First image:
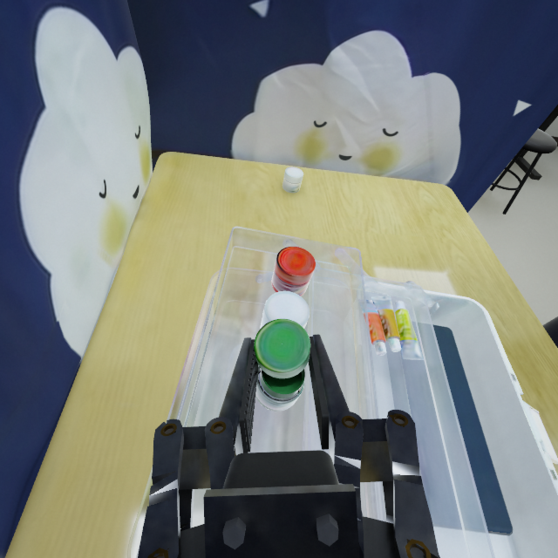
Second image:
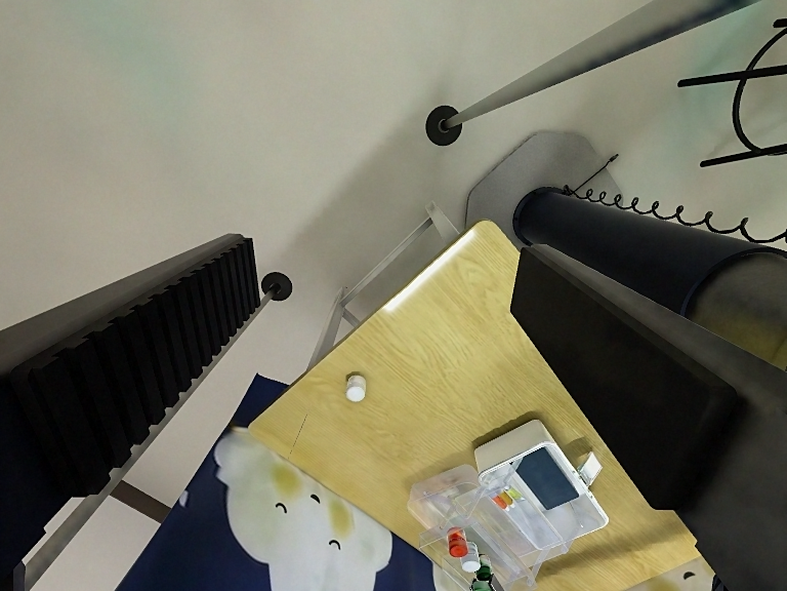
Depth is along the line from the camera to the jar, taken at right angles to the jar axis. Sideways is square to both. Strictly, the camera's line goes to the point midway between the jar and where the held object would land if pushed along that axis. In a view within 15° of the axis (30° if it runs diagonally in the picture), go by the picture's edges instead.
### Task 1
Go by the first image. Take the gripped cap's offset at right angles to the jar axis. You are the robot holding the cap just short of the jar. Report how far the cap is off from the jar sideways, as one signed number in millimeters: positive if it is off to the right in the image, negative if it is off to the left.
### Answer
-5 mm

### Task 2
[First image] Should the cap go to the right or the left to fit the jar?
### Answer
It should go to the right.

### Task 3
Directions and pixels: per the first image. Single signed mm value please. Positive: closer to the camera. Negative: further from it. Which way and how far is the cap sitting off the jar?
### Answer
-6

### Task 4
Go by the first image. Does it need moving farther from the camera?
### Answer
No.

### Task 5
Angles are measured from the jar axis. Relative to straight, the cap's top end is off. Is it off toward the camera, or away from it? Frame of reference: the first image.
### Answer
toward

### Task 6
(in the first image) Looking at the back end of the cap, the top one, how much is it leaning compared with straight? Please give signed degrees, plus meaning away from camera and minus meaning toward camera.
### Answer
-9°

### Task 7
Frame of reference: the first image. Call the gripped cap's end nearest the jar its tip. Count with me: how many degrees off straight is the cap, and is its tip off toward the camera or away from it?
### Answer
9 degrees, away from the camera.

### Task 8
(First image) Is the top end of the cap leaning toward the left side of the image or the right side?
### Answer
Left side

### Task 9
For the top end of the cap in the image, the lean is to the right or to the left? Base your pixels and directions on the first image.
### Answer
left
